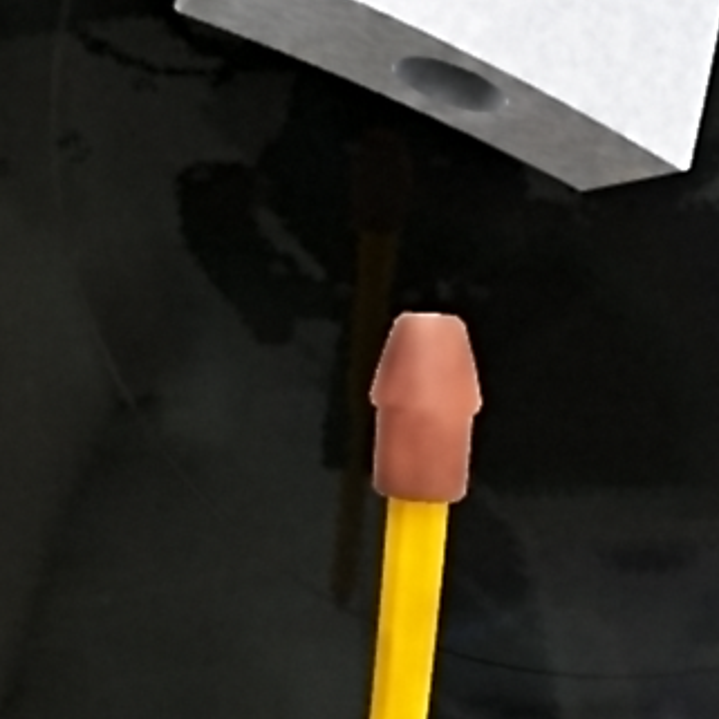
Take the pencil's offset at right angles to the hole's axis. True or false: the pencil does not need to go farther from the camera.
True

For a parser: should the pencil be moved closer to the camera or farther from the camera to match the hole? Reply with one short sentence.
It should be moved closer to the camera.

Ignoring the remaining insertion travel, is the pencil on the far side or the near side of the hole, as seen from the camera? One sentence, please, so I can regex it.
It is on the far side.

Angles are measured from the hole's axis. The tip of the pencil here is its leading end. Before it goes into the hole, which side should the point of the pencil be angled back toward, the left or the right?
It should be angled back toward the right.

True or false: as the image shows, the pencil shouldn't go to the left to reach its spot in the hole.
False

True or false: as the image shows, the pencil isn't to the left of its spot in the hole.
True

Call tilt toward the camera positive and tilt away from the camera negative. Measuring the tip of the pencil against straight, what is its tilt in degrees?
+15°
